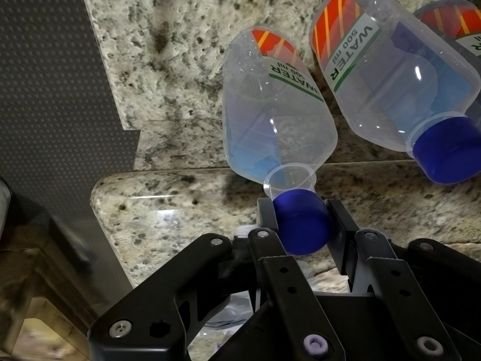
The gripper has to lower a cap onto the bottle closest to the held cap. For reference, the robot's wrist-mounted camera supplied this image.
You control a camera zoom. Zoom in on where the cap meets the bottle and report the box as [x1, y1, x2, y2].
[240, 170, 340, 270]
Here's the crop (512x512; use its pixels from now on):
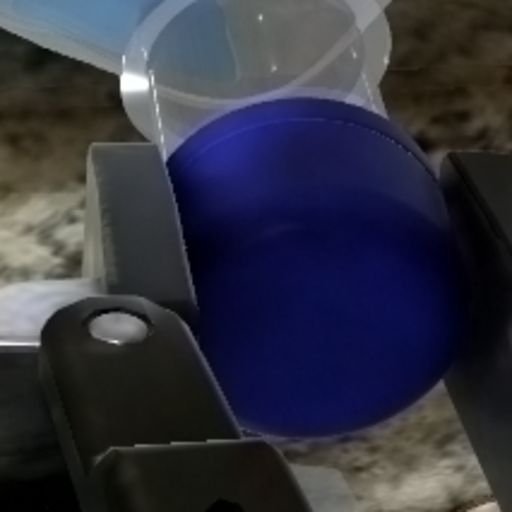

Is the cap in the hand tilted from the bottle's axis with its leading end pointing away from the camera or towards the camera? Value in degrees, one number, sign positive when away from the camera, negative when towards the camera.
18

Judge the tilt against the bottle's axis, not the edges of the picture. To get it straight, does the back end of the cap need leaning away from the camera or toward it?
Away from the camera
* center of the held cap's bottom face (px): (290, 220)
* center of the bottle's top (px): (278, 167)
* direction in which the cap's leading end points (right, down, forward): [0.02, -0.50, 0.86]
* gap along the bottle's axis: 7.2 mm
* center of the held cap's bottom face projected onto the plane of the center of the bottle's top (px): (277, 166)
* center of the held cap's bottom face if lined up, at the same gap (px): (292, 220)
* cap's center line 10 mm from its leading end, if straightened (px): (311, 300)
